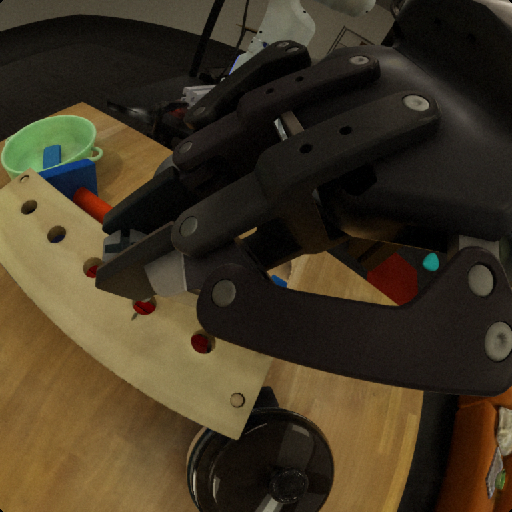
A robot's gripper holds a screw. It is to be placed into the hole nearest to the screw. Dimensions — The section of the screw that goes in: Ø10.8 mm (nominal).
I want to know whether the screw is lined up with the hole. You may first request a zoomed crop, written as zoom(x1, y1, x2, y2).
zoom(80, 250, 180, 350)
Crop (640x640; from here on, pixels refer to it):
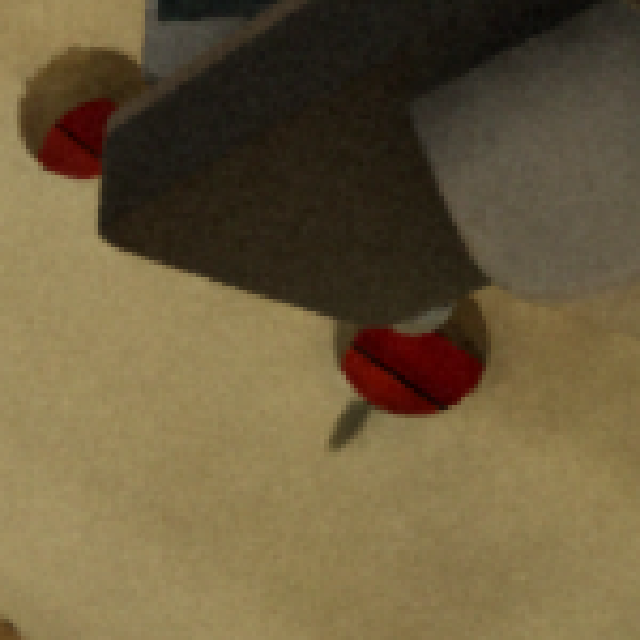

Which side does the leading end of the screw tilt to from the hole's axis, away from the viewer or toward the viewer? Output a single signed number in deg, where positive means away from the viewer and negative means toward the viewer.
3

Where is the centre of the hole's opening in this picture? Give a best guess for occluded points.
[412, 339]

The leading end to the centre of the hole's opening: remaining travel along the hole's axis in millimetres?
10.3 mm

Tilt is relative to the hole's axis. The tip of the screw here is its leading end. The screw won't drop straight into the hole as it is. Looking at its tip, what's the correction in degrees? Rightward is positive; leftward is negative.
-9°

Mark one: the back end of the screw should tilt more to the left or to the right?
right

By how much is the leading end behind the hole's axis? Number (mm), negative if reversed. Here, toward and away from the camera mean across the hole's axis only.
-0.2

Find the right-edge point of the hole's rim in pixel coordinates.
[489, 339]

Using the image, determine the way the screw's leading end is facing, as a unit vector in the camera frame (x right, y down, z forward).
[-0.25, 0.49, 0.84]

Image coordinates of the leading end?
[416, 296]

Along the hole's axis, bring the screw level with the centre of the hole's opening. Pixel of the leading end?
[417, 341]

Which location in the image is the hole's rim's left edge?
[334, 340]
